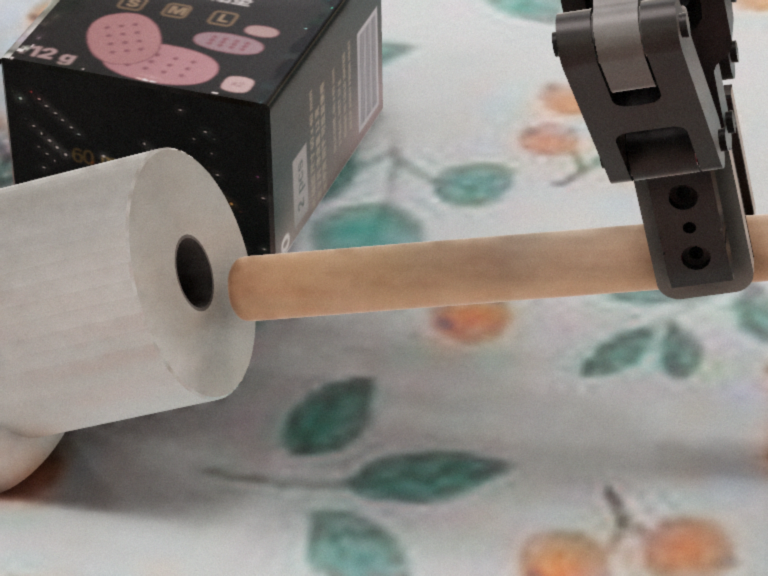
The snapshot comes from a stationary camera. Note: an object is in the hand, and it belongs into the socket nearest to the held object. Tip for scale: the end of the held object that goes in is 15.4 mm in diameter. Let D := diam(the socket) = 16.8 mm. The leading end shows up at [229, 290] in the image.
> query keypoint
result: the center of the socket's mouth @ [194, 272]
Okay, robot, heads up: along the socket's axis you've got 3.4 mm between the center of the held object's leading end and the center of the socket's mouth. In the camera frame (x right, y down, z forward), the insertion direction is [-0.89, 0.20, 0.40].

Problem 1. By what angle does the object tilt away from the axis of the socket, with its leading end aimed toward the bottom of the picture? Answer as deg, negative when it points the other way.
-8
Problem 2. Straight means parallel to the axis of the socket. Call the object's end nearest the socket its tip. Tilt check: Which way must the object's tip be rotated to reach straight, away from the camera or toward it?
The tip must be rotated 12° away from the camera.
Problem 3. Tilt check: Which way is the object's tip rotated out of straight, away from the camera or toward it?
The tip is rotated 12° toward the camera.
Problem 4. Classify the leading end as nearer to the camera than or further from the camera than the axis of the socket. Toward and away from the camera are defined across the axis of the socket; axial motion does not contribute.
Further
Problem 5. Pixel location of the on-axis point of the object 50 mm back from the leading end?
[436, 273]
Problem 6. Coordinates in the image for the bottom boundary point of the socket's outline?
[202, 307]
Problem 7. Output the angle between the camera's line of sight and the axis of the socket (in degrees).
63°
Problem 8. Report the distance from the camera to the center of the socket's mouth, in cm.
70.5 cm
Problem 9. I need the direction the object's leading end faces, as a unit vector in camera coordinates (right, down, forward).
[-0.98, 0.08, 0.19]
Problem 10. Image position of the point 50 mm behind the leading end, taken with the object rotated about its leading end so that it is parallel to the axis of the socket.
[418, 247]
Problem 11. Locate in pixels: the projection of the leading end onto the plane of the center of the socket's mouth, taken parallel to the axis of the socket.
[216, 293]
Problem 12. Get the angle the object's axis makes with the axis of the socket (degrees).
15°
